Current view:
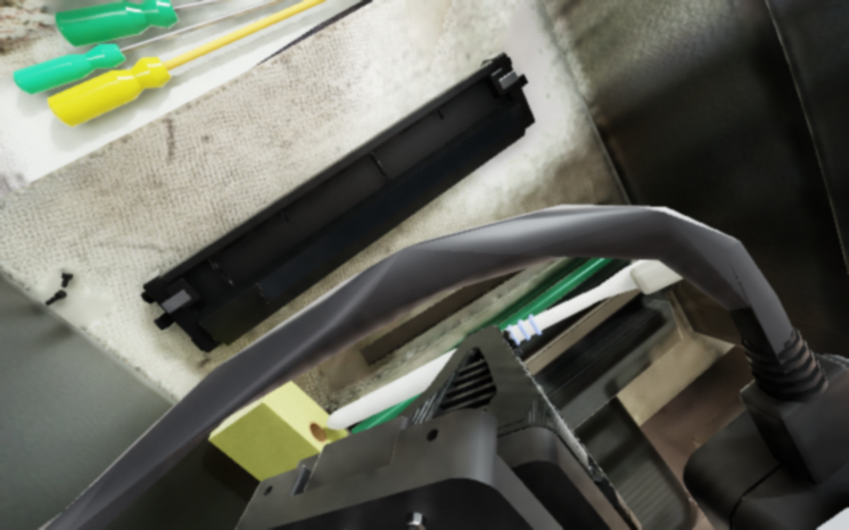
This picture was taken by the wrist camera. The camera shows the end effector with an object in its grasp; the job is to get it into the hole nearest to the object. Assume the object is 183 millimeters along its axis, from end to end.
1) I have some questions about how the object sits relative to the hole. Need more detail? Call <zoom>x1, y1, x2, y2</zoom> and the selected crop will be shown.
<zoom>260, 340, 400, 480</zoom>
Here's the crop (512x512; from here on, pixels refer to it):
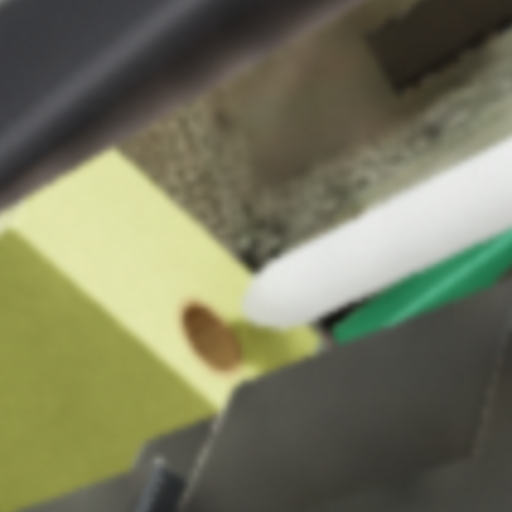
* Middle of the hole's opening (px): (209, 337)
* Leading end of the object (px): (250, 311)
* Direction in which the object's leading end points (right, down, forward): [-0.80, 0.49, 0.34]
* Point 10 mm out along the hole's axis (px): (258, 307)
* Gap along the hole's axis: 6.9 mm
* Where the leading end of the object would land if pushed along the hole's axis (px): (217, 332)
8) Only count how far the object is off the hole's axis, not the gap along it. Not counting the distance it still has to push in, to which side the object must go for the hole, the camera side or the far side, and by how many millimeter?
To the camera side, 1.6 mm.
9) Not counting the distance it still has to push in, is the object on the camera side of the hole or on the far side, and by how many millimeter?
On the far side, 1.6 mm.
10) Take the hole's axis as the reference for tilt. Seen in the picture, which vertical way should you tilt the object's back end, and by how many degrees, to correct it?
Up, 4°
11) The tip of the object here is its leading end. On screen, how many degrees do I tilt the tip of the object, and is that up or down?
4°, down
